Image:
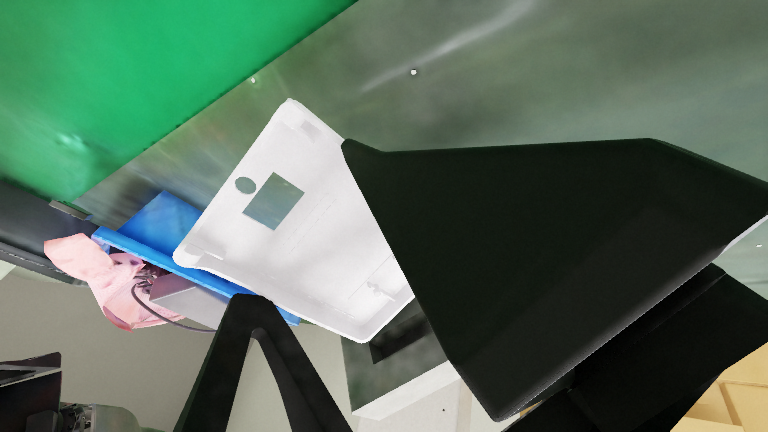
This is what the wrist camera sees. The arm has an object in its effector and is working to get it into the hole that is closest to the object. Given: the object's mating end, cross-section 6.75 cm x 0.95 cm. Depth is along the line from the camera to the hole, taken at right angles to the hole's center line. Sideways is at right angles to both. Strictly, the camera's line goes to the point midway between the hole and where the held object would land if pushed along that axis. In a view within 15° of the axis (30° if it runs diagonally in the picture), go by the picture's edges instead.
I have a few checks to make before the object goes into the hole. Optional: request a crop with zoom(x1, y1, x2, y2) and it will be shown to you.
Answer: zoom(230, 20, 610, 400)
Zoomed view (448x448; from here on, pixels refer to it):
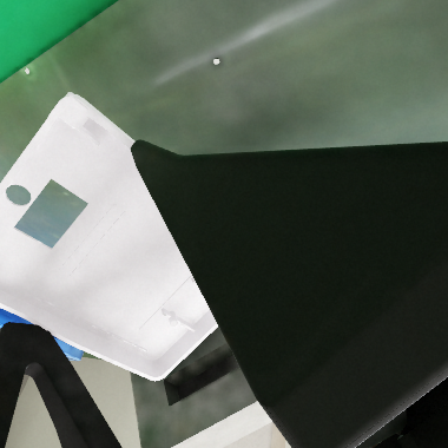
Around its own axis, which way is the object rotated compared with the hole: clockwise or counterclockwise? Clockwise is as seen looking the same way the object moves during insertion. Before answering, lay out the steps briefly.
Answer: Across its leading end, its midline runs from (158, 373) to (273, 261)
Matched to the hole, that would run from (157, 367) to (276, 265)
So it's rolled about 5° counterclockwise
Final answer: counterclockwise
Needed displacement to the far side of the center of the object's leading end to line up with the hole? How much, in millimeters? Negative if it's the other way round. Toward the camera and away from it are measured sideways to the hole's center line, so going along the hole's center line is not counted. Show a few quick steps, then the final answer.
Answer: Leading end at (212, 320), hole at (234, 353)
Gap along the axis ≈ 19.8 mm
Pushed straight in, it lands at (233, 339)
Its miss has a component of 9.6 px to the far side
Scale that way ≈ 2.15 px/mm
Offset = 9.6 / 2.15 = 4.5 mm
Final answer: -4.5
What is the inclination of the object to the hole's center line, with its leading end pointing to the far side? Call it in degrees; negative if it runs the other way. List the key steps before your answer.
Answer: Leading end at (212, 320)
50 mm back along its center line: (107, 256)
If it were straight, that would be at (136, 250)
The difference has a component of 22.7 px to the far side
At about 1.86 px/mm, that's 22.7 / 1.86 = 12.2 mm
Its tail end leans asin(12.2 / 50) = 14° that way, so its leading end points to the near side
Final answer: -14
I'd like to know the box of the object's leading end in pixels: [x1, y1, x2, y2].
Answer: [156, 254, 279, 382]
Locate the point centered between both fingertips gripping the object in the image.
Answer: (82, 249)
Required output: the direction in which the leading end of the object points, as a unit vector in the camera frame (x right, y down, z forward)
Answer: [0.72, 0.53, 0.44]
